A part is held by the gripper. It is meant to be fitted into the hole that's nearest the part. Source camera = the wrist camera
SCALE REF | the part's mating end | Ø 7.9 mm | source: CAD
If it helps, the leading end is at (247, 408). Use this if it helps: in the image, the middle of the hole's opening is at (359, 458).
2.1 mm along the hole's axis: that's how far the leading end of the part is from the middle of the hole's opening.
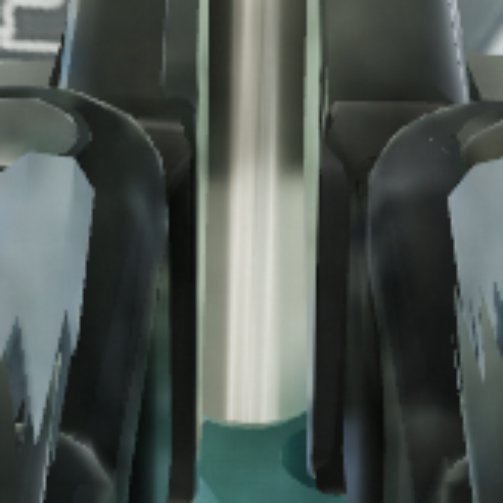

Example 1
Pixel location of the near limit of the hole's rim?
(360, 499)

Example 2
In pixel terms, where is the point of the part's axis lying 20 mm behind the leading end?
(254, 86)

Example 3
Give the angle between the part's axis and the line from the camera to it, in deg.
68°

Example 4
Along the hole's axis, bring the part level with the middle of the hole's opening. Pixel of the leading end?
(246, 440)

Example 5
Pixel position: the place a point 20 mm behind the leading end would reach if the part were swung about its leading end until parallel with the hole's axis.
(253, 95)

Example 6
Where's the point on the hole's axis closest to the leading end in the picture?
(360, 426)

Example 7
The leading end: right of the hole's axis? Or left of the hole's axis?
Left

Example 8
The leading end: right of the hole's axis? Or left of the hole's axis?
Left

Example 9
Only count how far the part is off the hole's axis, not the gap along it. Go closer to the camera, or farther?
Closer.

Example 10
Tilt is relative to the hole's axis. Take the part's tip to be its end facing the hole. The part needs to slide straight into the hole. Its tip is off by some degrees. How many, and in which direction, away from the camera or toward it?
6 degrees, toward the camera.

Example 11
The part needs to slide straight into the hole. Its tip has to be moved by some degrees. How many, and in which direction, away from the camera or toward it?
6 degrees, away from the camera.
